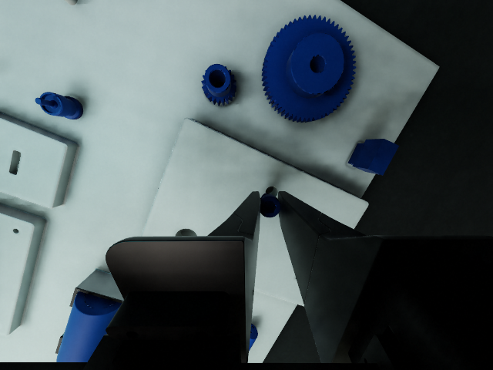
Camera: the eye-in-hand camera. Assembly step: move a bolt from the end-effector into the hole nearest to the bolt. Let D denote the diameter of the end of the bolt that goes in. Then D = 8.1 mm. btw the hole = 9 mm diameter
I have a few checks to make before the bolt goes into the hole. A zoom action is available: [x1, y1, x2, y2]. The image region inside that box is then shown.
[210, 140, 310, 240]
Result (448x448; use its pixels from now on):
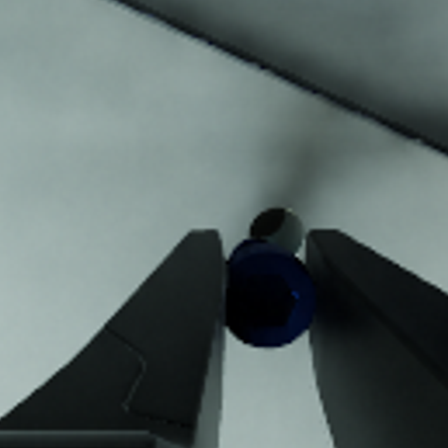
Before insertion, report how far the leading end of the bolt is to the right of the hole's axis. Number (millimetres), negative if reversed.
-3.8
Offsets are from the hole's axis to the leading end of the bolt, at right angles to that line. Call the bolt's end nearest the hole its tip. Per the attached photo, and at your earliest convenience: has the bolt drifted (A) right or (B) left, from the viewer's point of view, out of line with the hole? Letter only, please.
B
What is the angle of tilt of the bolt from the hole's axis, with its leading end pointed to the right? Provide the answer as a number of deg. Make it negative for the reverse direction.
7
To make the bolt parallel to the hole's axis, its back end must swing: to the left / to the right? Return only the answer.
right
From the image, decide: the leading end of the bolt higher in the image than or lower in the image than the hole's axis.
lower
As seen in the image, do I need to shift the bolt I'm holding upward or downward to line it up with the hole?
upward
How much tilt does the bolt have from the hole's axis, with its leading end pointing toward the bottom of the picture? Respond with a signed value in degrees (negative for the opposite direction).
7
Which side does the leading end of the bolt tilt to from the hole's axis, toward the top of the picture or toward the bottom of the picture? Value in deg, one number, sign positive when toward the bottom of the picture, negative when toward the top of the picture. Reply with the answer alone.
7
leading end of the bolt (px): (254,262)
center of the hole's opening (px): (277,235)
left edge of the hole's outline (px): (249,235)
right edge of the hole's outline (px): (304,234)
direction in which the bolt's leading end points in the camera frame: [0.05, -0.10, 0.99]
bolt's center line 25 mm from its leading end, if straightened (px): (288,319)
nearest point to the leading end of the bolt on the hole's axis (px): (278,236)
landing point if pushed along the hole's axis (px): (253,260)
